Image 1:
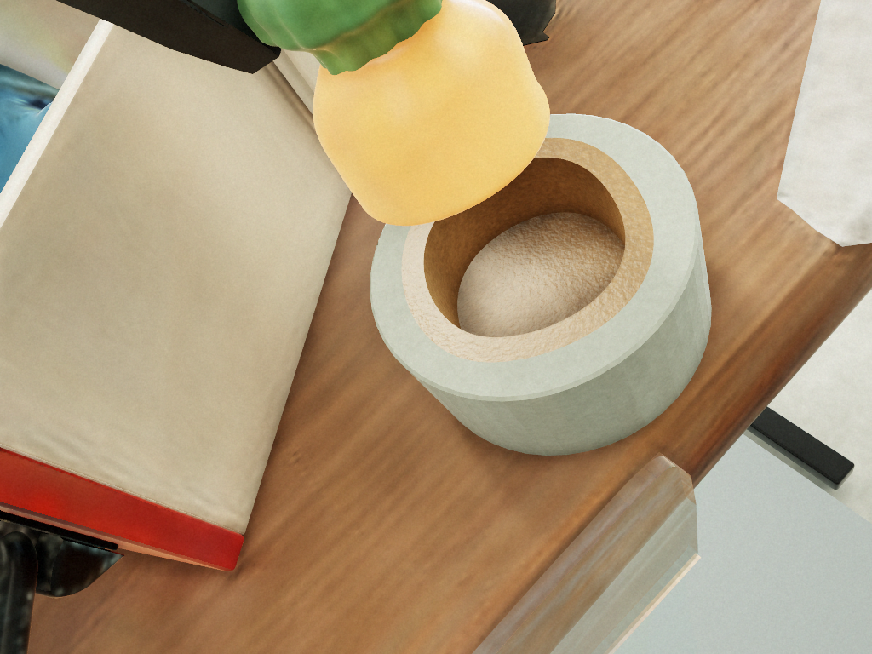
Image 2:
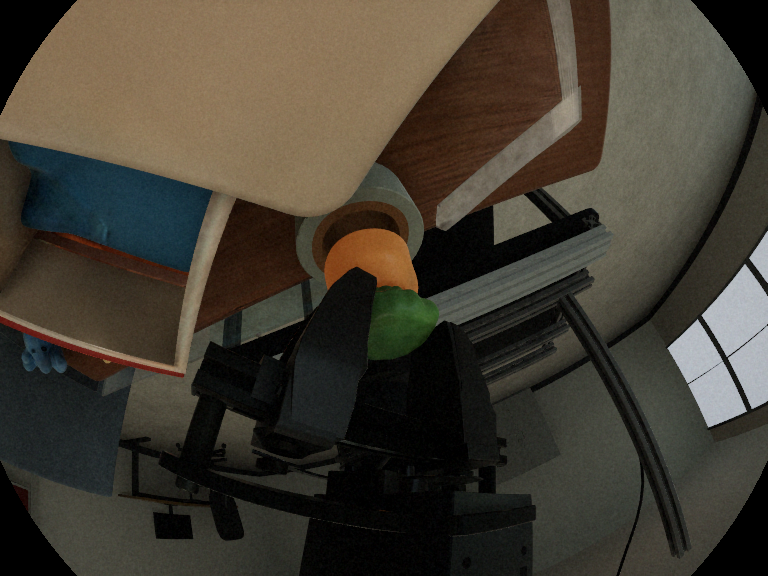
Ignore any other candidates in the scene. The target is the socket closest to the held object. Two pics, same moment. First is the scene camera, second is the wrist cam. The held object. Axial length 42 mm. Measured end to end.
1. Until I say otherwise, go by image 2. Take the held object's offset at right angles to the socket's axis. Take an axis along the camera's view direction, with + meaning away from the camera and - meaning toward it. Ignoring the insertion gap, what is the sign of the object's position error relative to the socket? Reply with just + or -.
-

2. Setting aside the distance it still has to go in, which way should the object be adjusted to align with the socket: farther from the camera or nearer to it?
Farther

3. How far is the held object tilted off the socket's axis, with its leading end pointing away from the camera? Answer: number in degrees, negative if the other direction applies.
9

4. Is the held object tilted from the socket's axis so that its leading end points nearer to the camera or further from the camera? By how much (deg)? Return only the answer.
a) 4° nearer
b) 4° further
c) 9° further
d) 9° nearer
c

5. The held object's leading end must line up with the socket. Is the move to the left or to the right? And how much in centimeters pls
right, 0.04 cm
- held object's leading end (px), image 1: x=452, y=145
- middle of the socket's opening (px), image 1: x=519, y=242
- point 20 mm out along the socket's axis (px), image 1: x=486, y=179
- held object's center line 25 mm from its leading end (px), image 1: x=380, y=25
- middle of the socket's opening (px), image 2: x=362, y=244
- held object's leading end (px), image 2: x=368, y=267
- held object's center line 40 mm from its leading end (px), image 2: x=391, y=335
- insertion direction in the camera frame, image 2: [-0.25, -0.73, 0.63]
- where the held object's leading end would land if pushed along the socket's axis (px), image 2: x=357, y=233
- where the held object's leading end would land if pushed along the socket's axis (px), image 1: x=494, y=223
